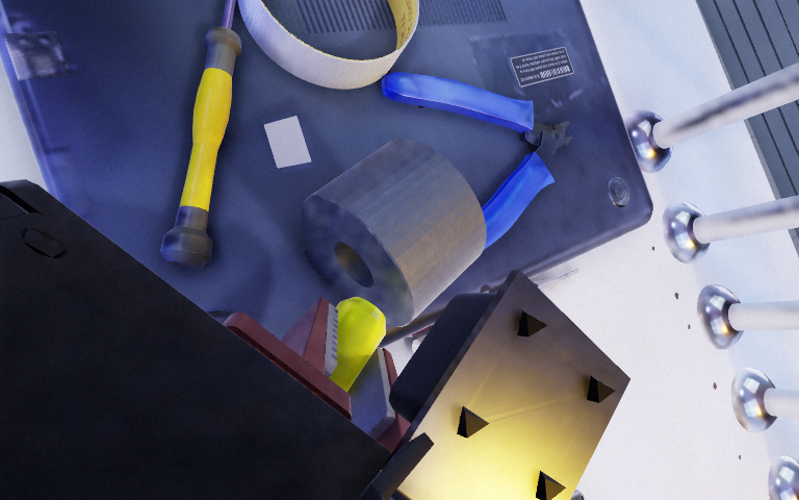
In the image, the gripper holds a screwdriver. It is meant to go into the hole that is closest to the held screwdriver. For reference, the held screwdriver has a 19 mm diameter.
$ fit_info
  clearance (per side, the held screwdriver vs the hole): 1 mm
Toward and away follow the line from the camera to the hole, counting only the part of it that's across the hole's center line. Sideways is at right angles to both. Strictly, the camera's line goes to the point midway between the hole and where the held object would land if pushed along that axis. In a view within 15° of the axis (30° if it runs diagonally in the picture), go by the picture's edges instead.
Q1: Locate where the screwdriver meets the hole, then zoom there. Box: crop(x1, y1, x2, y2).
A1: crop(310, 160, 510, 360)
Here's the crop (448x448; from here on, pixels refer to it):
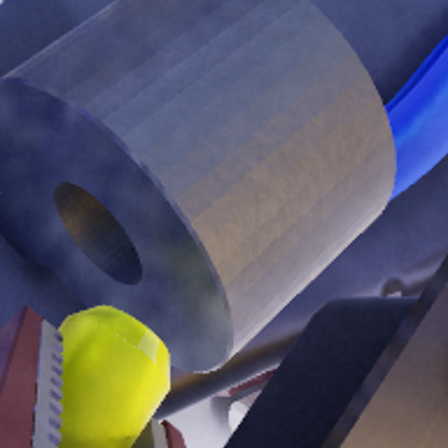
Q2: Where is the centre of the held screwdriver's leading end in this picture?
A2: x=132, y=331
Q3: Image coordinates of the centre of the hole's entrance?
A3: x=97, y=234
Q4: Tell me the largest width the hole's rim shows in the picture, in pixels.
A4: 127
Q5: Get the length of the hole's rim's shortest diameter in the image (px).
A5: 47
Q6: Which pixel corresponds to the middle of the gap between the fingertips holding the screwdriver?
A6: x=62, y=417
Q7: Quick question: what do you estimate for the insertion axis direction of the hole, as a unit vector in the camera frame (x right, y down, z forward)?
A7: [0.68, -0.57, 0.45]
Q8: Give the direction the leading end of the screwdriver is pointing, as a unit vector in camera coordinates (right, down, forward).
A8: [0.52, -0.74, 0.41]
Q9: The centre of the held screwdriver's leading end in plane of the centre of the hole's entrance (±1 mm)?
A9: no
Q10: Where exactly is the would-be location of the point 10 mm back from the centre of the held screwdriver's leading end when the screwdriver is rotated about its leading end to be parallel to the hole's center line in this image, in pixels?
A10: x=84, y=374
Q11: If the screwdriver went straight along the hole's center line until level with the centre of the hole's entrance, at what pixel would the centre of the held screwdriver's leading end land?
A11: x=176, y=292
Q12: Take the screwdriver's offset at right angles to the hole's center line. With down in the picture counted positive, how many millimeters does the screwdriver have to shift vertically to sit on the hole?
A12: -15 mm
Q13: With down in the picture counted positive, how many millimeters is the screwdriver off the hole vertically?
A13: 15 mm
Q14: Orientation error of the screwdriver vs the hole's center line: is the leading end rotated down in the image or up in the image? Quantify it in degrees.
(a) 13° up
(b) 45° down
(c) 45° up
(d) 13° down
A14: a
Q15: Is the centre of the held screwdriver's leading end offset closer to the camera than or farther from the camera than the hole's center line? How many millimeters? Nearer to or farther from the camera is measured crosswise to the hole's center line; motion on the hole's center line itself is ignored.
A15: 10 mm closer
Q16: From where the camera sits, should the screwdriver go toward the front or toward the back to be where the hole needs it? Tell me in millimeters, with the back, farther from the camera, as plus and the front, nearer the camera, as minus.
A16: +10 mm
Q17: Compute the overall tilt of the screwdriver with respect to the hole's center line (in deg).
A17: 13
